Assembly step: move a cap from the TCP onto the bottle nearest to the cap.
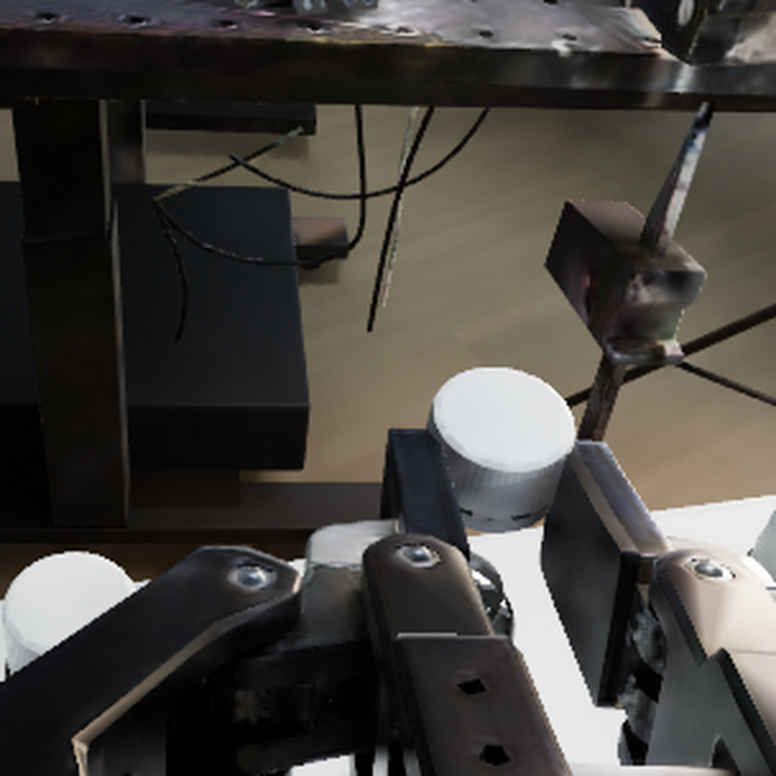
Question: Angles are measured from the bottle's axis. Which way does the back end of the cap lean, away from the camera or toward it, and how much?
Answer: Toward the camera, 4 degrees.
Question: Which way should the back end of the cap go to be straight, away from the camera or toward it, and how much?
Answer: Away from the camera, 4 degrees.
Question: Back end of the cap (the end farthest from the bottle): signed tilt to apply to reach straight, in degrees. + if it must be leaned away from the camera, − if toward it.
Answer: 4°
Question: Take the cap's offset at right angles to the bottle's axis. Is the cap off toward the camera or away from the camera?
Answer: toward the camera
